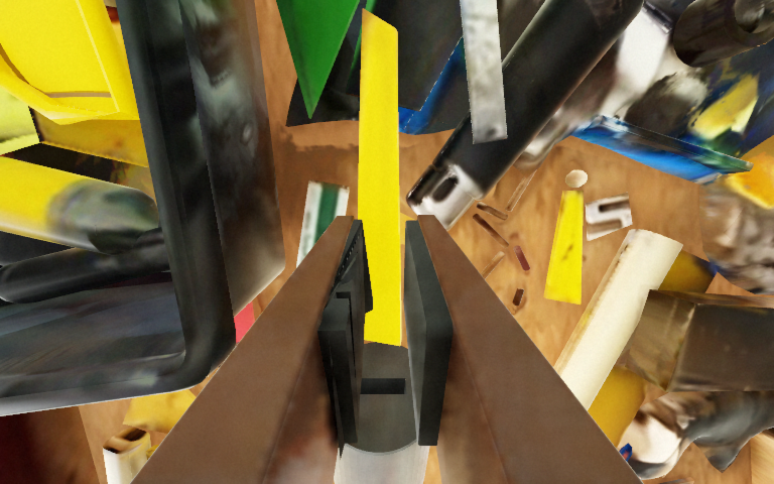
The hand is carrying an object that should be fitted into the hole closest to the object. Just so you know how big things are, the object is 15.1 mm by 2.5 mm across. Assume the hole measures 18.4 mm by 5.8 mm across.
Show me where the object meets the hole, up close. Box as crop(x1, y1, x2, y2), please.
crop(210, 160, 510, 460)
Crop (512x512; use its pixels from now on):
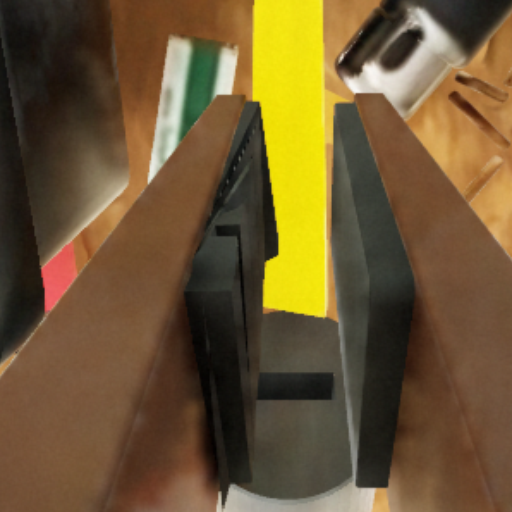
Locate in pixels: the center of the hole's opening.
[290, 385]
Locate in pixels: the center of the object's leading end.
[288, 306]
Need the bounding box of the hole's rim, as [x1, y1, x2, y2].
[243, 372, 336, 399]
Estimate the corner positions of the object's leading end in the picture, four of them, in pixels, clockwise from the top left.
[252, 295], [327, 307], [325, 317], [249, 304]
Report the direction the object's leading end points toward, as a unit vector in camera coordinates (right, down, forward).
[-0.02, 0.90, 0.43]
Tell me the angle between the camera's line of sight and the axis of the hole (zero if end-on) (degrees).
34
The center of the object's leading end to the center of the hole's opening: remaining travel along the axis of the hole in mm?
17.7 mm
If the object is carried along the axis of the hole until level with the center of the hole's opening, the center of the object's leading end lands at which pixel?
[288, 366]
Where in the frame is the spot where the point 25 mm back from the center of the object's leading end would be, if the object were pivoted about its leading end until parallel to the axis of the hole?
[288, 199]
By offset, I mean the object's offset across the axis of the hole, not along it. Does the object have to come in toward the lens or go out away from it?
in
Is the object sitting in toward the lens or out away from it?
out
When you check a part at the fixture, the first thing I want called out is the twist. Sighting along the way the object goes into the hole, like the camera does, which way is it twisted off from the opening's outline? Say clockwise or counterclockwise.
clockwise
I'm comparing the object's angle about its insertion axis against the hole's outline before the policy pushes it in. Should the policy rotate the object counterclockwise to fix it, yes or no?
Yes.
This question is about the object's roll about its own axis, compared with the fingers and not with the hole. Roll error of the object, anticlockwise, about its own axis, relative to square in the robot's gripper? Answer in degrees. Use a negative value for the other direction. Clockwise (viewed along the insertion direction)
-11
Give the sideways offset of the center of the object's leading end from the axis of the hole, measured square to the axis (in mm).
4.4
